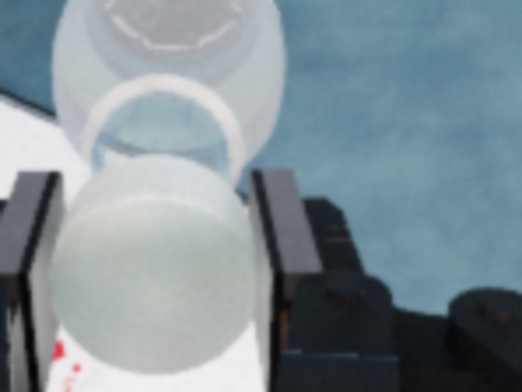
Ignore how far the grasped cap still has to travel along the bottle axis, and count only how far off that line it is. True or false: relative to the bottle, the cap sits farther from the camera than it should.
True

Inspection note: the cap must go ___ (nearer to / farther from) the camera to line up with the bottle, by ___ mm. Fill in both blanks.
Nearer to, 3.7 mm
